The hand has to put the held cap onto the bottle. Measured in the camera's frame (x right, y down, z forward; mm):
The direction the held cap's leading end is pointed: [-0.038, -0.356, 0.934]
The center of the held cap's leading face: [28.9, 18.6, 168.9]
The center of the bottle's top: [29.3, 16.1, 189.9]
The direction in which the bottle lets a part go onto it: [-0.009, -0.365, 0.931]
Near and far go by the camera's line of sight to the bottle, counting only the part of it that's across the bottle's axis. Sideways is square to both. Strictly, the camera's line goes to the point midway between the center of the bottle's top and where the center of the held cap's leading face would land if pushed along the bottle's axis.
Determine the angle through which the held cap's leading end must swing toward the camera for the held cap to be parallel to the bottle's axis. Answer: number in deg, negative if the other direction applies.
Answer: 0
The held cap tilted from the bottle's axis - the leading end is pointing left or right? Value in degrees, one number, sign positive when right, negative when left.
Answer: -2
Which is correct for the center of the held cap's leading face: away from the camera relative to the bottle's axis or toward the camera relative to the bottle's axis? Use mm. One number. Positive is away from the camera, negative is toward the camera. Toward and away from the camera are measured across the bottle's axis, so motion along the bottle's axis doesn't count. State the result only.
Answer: -5.2
